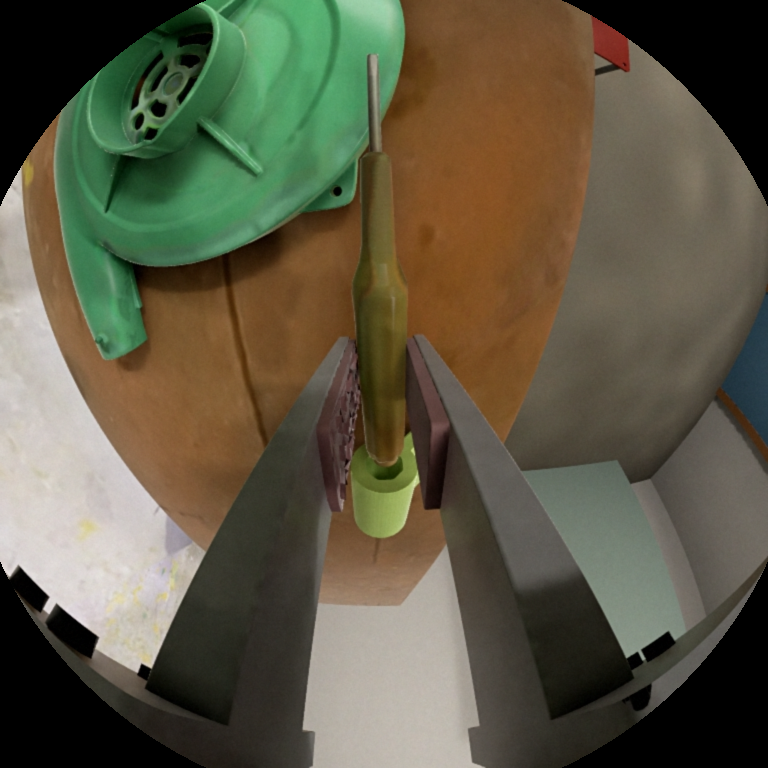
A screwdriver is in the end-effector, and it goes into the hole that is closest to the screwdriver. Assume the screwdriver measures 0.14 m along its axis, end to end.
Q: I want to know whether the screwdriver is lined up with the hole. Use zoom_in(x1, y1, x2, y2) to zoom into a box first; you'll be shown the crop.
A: zoom_in(310, 350, 480, 520)
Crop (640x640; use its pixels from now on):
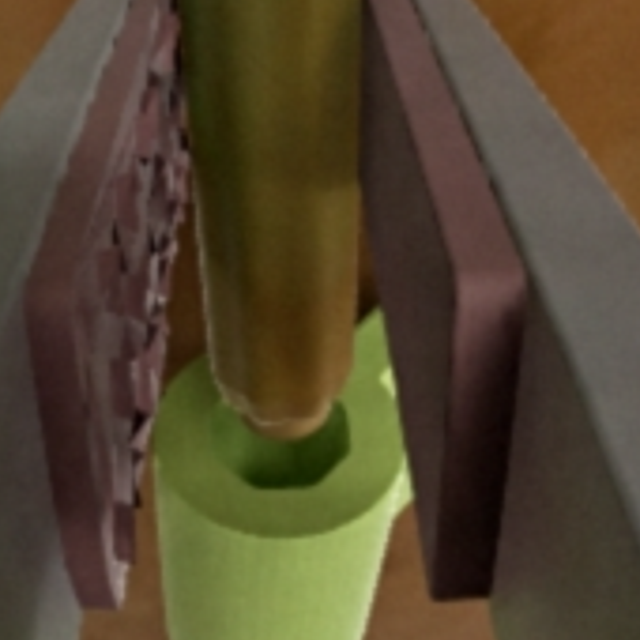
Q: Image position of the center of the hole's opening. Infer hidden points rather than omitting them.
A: [279, 430]
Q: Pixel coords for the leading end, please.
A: [283, 414]
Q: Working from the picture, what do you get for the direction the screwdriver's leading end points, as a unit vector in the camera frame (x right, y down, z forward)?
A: [0.03, 0.84, 0.54]
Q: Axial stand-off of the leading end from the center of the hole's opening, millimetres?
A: 8 mm
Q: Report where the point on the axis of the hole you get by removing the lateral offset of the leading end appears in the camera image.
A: [283, 388]
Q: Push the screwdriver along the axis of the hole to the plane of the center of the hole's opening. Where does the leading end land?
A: [280, 456]
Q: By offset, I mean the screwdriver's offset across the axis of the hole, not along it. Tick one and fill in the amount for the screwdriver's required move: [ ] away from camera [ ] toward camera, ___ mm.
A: Away from camera, 4 mm
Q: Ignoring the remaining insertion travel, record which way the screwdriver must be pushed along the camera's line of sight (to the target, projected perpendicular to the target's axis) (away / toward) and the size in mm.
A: Away, 4 mm
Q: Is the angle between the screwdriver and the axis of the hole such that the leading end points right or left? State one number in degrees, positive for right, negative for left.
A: 4
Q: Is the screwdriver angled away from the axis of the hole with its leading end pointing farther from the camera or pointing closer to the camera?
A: closer
